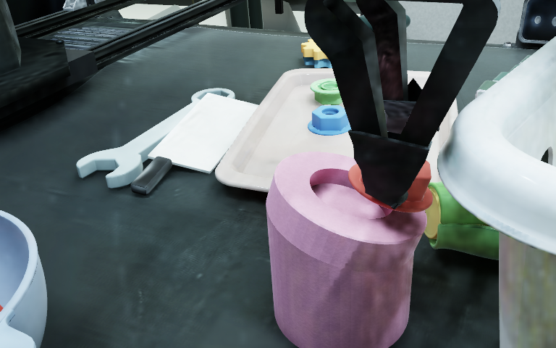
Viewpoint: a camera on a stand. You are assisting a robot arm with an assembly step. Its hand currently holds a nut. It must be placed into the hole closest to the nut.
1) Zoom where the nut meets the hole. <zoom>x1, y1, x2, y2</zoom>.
<zoom>290, 90, 530, 330</zoom>
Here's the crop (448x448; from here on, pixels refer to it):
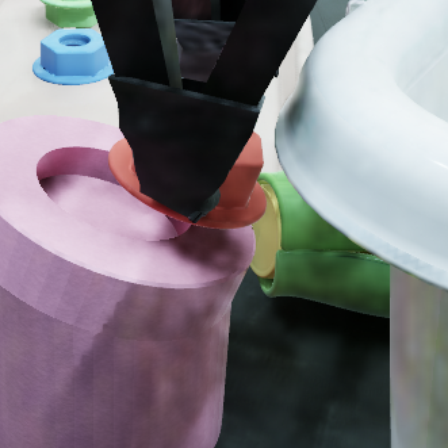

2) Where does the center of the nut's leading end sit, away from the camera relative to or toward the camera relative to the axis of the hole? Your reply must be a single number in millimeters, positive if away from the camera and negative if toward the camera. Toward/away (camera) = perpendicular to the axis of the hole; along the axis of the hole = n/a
-0.1

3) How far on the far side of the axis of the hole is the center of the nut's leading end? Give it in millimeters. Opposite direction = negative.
-0.1

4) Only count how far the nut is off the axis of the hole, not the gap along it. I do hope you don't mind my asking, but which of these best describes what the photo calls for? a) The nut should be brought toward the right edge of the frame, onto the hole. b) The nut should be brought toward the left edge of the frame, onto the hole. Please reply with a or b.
b

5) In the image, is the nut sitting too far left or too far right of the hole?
Right

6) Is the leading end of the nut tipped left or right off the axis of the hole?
right

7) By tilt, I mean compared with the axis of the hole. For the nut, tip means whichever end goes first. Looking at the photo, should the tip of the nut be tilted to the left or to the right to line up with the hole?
To the left.

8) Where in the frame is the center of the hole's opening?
(114, 190)

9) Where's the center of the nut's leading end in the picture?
(185, 183)

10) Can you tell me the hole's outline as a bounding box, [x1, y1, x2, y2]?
[36, 146, 192, 240]

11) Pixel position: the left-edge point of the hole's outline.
(39, 160)

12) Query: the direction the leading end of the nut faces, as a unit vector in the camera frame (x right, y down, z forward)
[-0.23, 0.85, 0.48]

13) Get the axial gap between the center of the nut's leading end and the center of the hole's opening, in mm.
8.2

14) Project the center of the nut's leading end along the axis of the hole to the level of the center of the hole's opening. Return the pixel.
(171, 214)
